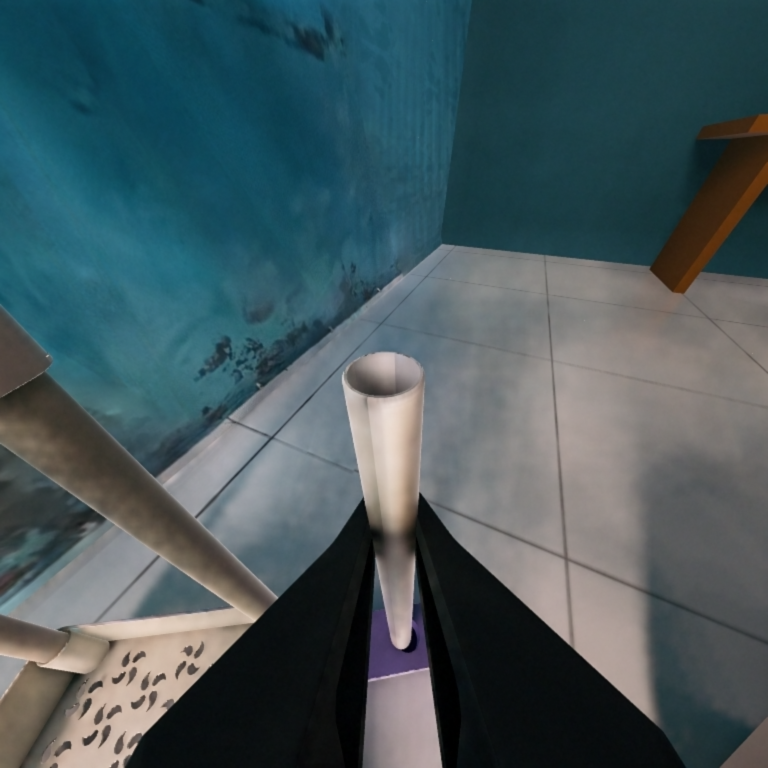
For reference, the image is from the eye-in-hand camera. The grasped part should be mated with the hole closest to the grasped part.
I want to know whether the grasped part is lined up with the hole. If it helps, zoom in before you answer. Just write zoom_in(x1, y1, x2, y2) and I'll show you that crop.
zoom_in(350, 580, 450, 680)
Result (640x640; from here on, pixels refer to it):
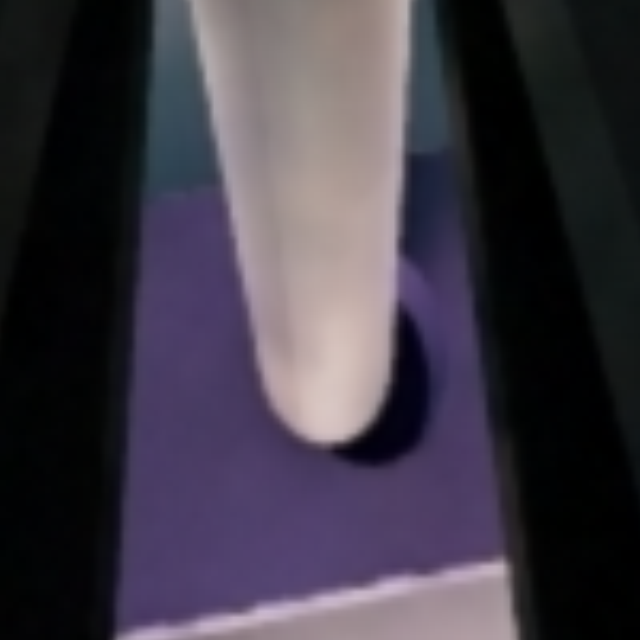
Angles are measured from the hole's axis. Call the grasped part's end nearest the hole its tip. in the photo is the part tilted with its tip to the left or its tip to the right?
right
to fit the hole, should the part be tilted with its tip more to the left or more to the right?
left
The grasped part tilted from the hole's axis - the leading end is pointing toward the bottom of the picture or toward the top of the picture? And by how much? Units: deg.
Down, 3 degrees
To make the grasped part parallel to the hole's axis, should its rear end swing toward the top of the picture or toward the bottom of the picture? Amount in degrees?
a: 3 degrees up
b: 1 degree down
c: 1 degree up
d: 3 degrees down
d
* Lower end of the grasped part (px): (324, 351)
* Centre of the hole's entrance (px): (365, 349)
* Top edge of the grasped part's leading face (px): (321, 264)
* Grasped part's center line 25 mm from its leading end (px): (321, 305)
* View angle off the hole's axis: 7 degrees
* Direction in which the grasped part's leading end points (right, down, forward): [0.05, 0.79, 0.61]
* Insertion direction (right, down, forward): [-0.01, 0.76, 0.65]
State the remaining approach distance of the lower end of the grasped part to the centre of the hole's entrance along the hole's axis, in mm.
Can't tell exactly from nearly end-on: about 0 to 16 mm. A side view would help.
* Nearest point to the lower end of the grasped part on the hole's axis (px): (368, 343)
